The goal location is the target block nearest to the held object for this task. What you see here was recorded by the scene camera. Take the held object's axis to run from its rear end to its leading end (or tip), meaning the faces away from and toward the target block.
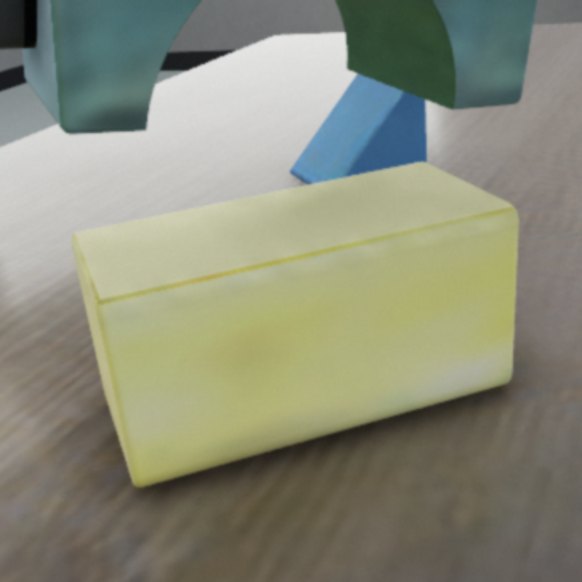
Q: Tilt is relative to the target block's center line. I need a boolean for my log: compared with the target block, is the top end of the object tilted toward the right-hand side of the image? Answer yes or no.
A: yes

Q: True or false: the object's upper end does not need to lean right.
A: true

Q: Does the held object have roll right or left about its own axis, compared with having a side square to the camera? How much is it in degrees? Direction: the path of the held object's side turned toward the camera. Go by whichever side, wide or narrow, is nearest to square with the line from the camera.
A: right, 23°

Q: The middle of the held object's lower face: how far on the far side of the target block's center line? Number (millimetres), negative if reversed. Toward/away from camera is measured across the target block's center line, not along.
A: 0.0

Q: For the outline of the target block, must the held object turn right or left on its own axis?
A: left

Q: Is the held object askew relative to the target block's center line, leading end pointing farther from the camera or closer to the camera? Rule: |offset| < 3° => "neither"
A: neither

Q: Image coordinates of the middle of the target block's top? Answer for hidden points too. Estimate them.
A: (284, 218)

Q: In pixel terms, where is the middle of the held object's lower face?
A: (270, 94)

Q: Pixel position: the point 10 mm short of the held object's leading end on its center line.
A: (273, 15)

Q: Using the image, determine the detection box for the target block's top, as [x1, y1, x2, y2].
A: [62, 157, 526, 301]

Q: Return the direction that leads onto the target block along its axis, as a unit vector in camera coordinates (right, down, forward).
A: [0.10, 0.88, 0.46]

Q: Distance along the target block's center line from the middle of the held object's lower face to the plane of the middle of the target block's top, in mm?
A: 17.5 mm

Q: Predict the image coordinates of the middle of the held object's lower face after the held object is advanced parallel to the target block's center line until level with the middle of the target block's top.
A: (282, 218)

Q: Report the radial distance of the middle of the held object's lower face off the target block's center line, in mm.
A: 0.3 mm
